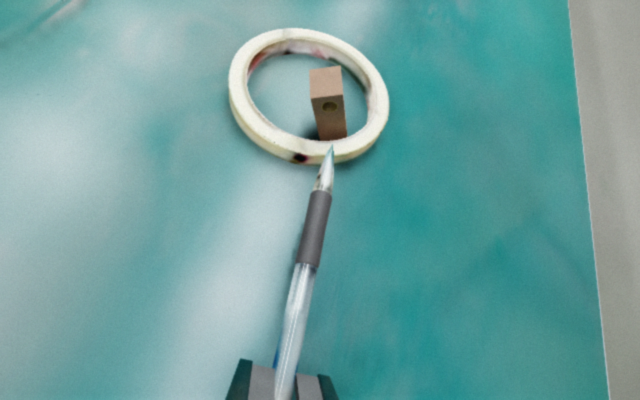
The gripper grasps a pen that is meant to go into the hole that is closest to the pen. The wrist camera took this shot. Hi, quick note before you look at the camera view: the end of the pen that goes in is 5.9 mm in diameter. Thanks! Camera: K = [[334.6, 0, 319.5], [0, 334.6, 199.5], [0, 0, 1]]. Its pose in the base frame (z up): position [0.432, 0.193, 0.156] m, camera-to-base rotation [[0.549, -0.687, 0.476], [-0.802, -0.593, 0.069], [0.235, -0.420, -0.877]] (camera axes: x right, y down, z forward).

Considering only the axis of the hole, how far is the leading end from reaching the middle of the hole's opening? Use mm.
23.8 mm

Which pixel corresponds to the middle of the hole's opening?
(329, 106)

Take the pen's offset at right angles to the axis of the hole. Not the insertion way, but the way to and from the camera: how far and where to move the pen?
2.6 mm farther from the camera

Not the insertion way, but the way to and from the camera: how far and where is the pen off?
2.6 mm too close to the camera

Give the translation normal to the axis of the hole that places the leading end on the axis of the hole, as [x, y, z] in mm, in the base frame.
[0.4, -0.5, -2.5]

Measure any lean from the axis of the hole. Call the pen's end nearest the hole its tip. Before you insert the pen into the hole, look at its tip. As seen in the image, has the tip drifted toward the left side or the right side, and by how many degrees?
The right side, 13.1 degrees

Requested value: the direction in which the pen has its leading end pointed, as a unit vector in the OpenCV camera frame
[0.19, -0.89, 0.42]

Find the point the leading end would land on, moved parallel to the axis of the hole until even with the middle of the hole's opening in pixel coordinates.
(329, 103)

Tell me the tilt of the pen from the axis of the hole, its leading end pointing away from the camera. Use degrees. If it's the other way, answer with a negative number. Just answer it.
1.4

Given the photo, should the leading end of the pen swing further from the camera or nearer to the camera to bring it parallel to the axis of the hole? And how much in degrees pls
1.4° nearer

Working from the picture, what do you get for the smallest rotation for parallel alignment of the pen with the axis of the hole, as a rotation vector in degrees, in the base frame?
[-2, 2, 13]

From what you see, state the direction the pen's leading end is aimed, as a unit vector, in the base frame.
[0.91, 0.40, 0.05]

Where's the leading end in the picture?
(332, 144)

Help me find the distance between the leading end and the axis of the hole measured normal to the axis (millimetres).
2.6
